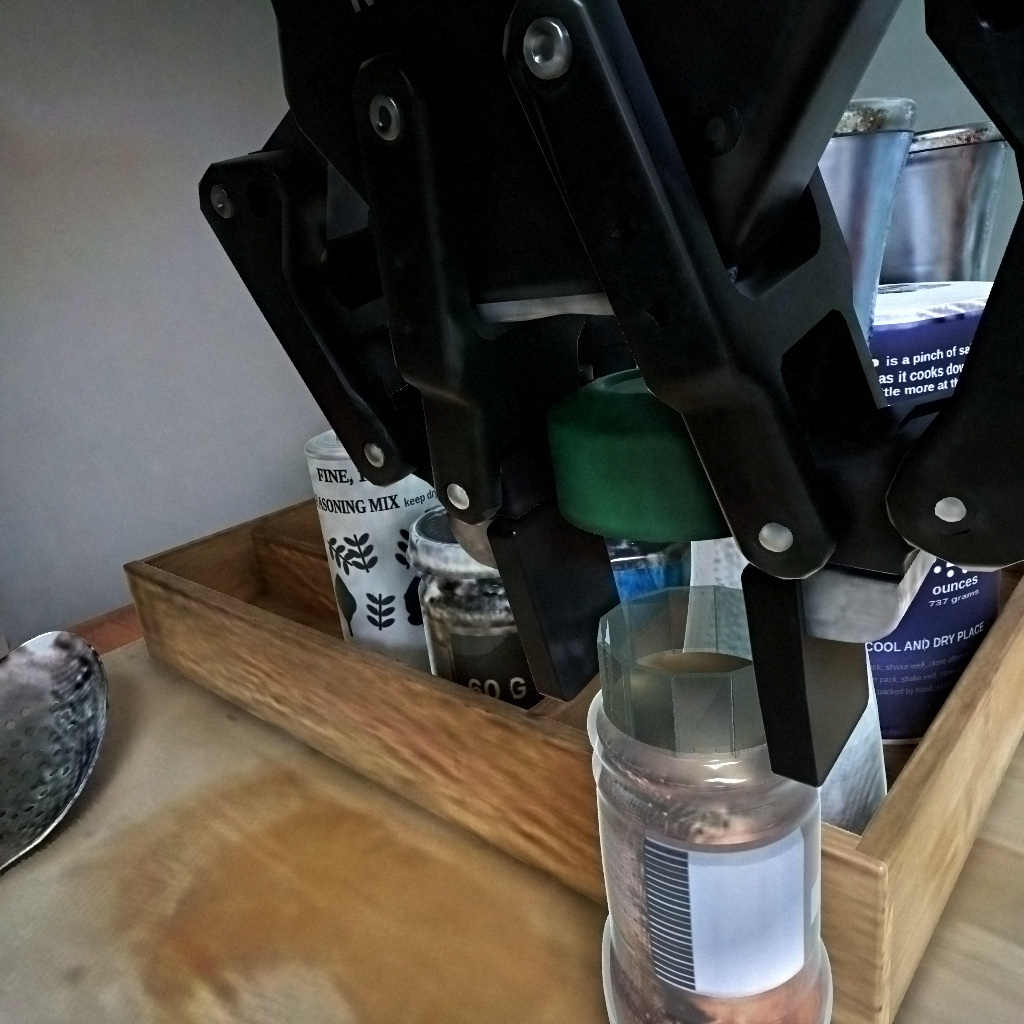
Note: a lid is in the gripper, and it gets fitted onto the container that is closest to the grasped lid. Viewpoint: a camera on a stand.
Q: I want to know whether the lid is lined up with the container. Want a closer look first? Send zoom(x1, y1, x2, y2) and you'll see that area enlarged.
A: zoom(540, 410, 990, 860)
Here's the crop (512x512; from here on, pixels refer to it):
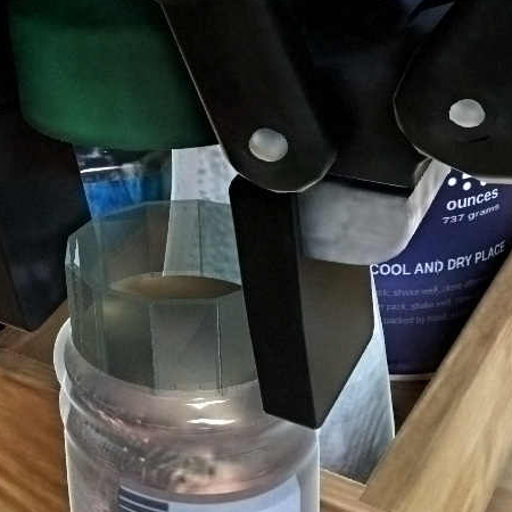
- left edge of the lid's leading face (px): [22, 107]
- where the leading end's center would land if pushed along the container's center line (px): [170, 254]
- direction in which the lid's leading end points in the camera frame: [0.12, 0.94, 0.31]
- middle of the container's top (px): [177, 246]
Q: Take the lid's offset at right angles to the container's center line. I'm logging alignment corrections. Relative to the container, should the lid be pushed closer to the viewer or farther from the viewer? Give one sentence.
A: It should be pushed farther from the viewer.
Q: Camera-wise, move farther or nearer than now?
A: Farther
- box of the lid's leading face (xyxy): [21, 60, 312, 151]
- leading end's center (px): [162, 99]
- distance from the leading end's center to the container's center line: 2.7 mm
